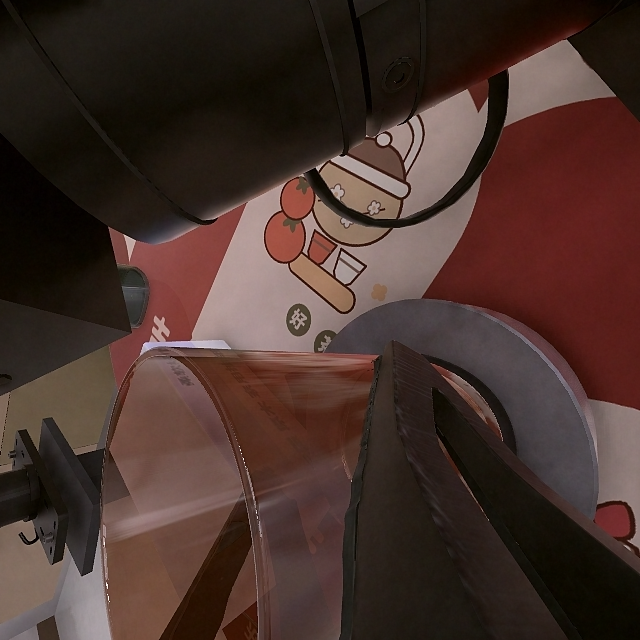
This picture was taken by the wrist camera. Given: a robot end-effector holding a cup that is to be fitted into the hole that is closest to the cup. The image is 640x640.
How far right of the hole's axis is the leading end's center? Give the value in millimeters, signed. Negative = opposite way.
+0.1
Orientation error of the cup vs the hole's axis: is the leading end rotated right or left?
Right
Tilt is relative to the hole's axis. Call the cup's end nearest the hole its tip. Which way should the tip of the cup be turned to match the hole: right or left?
Left
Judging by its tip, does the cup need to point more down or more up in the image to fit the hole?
up
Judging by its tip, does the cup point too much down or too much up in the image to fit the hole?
down
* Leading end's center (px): x=411, y=444
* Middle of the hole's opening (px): x=415, y=442
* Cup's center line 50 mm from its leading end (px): x=311, y=480
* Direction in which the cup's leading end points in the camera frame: [0.70, 0.07, 0.71]
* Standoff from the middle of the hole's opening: 4.0 mm
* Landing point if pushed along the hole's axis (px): x=415, y=442
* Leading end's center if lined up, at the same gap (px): x=410, y=444
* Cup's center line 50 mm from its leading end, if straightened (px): x=329, y=498
